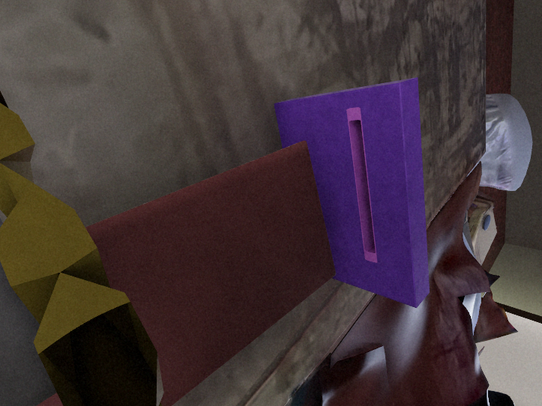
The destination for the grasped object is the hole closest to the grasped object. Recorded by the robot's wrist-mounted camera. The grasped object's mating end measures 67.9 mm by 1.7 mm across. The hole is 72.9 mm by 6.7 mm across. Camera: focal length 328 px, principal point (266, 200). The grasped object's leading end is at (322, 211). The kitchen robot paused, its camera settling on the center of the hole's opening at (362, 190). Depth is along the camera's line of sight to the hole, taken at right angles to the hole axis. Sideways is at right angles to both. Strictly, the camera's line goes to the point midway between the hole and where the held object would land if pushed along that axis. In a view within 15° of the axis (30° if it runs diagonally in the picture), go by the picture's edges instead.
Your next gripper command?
Tilt the grasped object's tail end 2.4° to the near side, pivoting on its leading end. Twist it 2.3° clockwise, as seen from its tail end. Then guide it straight in.
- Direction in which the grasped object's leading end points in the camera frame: [0.74, -0.37, 0.55]
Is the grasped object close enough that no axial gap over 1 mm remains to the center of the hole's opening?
No
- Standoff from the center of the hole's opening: 32.4 mm
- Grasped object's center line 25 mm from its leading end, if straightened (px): (284, 234)
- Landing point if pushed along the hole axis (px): (361, 187)
